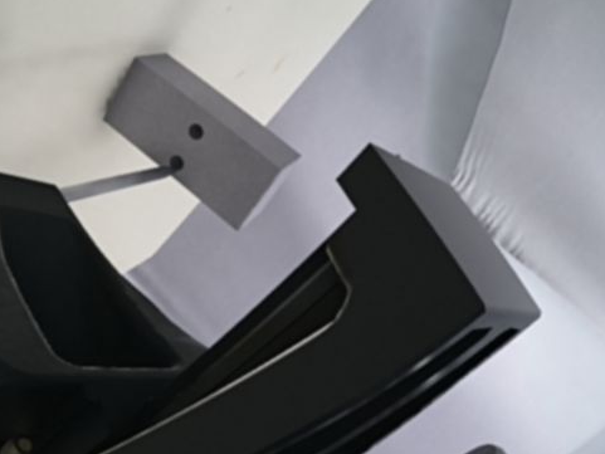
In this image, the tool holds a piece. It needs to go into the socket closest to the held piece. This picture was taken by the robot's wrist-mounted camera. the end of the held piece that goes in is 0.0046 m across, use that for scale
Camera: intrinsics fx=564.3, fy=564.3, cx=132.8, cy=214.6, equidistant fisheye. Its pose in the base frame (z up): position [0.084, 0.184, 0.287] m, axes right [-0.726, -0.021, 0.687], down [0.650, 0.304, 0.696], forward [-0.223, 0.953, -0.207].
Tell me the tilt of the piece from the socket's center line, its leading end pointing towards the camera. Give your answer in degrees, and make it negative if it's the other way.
1

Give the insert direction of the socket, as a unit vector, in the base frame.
[-0.75, 0.66, 0.00]

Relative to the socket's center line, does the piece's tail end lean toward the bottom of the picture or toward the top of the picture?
Up

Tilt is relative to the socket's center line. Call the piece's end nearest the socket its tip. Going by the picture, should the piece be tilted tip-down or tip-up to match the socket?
tip-up

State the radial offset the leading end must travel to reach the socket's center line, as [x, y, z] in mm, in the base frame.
[-0.8, -0.9, -1.6]

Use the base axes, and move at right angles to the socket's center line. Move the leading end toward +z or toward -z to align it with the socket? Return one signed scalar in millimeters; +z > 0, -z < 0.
-1.6

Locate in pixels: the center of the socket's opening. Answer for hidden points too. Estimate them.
[176, 163]

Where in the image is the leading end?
[175, 169]

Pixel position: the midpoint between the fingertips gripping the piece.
[14, 202]

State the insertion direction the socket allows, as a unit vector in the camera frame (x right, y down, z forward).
[0.53, -0.29, 0.79]

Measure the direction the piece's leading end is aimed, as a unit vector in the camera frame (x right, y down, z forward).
[0.59, -0.19, 0.78]

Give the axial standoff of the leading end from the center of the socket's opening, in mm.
1.7 mm

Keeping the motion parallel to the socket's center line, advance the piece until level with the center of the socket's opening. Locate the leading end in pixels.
[178, 168]

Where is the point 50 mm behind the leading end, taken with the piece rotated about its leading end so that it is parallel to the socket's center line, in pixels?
[94, 208]

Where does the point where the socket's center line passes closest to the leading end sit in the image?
[174, 164]
